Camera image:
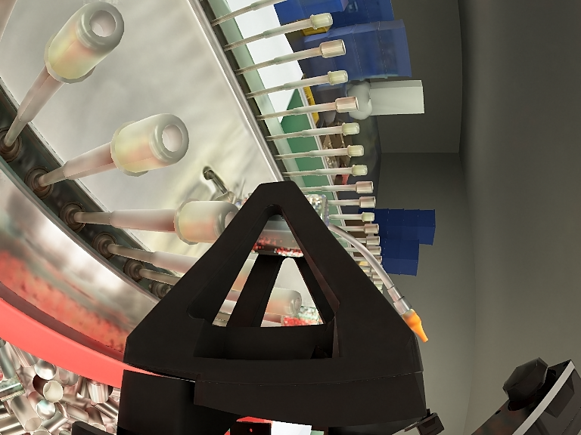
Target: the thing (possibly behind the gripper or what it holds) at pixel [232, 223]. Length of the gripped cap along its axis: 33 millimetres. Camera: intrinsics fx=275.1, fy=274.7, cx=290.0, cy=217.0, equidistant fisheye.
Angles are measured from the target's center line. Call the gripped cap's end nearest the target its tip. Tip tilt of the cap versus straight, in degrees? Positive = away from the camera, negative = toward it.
-13°

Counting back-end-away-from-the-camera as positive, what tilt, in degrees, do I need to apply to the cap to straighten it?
-13 degrees

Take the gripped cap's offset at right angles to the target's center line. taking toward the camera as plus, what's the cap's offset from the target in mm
+5.5 mm

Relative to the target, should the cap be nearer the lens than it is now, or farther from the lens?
Farther
